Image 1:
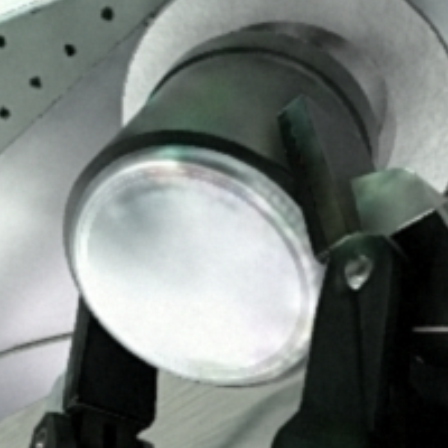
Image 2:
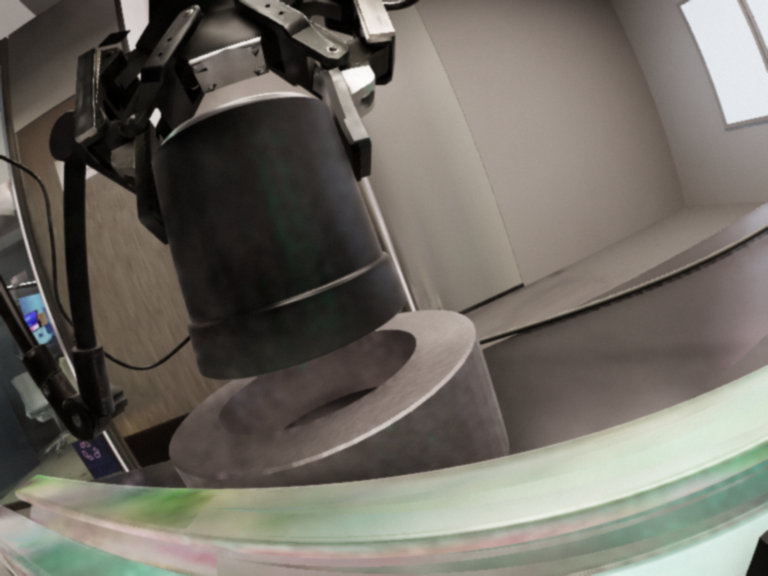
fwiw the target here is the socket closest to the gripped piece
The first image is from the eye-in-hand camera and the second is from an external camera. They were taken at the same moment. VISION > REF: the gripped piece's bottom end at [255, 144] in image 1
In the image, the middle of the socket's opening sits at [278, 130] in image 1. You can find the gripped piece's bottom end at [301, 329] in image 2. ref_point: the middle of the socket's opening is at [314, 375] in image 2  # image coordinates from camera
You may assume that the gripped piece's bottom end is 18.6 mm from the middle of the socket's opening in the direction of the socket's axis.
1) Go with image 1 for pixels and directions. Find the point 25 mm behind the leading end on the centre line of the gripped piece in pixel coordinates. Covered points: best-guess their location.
[239, 177]
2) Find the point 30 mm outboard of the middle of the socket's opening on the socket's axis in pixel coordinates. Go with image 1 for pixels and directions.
[270, 165]
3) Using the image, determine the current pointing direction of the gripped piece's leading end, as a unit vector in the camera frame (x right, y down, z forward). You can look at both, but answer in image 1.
[0.34, -0.31, 0.89]
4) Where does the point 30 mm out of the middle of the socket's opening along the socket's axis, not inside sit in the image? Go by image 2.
[281, 299]
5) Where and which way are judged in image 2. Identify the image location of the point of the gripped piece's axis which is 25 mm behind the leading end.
[276, 260]
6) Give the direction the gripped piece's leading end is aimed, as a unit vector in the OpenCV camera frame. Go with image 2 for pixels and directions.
[0.29, 0.94, 0.20]
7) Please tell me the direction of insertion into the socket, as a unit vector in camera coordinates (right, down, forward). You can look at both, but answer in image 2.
[0.35, 0.92, 0.16]
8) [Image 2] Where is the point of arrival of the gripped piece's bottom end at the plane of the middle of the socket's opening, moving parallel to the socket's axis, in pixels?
[322, 377]
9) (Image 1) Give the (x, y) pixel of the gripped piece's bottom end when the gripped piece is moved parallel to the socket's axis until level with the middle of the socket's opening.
[261, 124]
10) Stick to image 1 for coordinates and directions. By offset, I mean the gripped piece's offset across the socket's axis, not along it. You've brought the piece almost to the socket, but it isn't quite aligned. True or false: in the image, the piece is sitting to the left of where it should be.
True
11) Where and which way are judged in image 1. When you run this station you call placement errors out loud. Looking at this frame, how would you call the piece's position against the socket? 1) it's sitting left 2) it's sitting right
1
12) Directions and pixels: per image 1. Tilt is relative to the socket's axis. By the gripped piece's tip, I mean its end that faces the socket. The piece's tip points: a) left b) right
b
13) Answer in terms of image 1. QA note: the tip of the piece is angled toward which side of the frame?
Right
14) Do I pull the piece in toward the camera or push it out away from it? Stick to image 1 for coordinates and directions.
Push it out away from the camera, 0.6 mm.
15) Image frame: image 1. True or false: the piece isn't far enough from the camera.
True
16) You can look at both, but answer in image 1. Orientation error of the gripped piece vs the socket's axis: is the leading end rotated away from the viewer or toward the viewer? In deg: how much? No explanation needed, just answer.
1° toward
